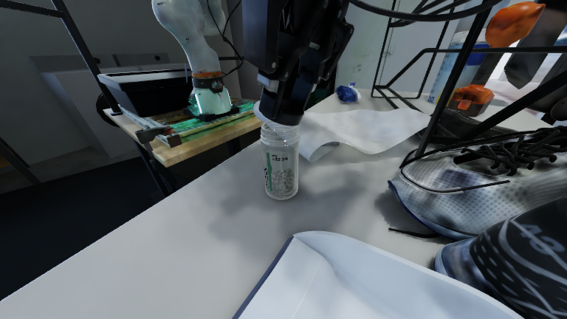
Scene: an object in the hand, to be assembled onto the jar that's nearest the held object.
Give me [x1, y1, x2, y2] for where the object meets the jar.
[230, 60, 330, 160]
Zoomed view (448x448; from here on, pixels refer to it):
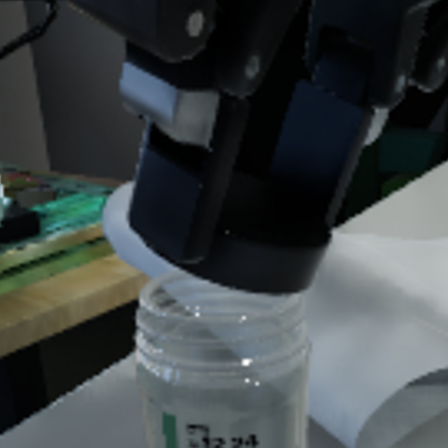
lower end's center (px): (226, 247)
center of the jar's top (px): (220, 288)
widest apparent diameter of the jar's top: 164 px
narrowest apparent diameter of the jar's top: 58 px
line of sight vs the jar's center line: 69°
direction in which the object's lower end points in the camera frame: [-0.30, 0.77, 0.56]
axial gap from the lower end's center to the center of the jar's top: 8.8 mm
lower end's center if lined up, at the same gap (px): (219, 256)
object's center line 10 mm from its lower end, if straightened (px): (225, 209)
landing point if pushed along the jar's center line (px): (227, 279)
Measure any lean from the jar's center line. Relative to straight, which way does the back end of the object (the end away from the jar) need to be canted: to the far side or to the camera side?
Far side
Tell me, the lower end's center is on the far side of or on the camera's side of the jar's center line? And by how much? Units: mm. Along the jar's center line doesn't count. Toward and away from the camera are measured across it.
Hard to tell from this view: probably between 2.0 mm to the far side and 12.0 mm to the far side. I'd look again from closer, or from another side.
